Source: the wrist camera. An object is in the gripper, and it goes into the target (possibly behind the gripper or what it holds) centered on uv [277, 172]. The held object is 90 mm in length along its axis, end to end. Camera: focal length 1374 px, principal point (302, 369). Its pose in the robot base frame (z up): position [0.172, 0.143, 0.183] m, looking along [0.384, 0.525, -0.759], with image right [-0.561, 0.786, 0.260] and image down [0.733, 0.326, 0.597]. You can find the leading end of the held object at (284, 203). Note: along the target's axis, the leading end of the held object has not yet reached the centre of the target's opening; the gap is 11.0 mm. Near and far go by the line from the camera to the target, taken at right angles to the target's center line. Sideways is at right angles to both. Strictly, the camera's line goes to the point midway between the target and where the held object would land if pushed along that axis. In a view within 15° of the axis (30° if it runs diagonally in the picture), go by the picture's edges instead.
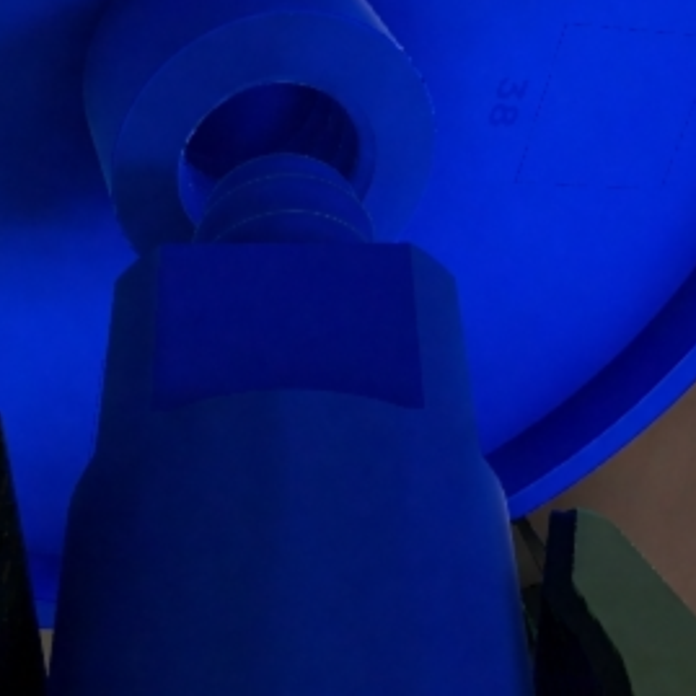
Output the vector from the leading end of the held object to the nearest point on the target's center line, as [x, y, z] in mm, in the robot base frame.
[0.5, 2.8, 0.0]

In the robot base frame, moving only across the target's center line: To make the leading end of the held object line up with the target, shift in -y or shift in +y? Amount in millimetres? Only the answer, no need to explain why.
+y, 2.8 mm

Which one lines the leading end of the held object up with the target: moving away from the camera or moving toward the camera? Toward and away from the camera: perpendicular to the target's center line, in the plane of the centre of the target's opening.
Away

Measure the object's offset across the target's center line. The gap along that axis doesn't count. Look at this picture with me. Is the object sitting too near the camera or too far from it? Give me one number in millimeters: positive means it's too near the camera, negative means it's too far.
+2.7 mm

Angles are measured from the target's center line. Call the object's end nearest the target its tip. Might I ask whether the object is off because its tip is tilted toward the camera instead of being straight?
Yes

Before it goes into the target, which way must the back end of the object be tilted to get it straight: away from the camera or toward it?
The back end must be tilted 3° toward the camera.

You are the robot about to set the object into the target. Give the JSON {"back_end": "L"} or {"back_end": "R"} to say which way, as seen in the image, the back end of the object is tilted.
{"back_end": "L"}

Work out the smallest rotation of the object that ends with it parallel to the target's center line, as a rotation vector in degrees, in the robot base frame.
[-6, -16, 0]

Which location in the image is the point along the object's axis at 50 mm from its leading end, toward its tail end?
(288, 538)

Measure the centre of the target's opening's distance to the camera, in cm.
18.0 cm

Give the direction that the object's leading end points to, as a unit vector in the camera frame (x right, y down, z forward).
[-0.02, -0.74, 0.68]

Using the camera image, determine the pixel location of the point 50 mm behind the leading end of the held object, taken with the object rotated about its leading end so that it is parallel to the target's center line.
(415, 470)

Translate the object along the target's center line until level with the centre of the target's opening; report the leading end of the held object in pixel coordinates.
(262, 160)

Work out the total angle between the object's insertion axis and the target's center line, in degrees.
17°
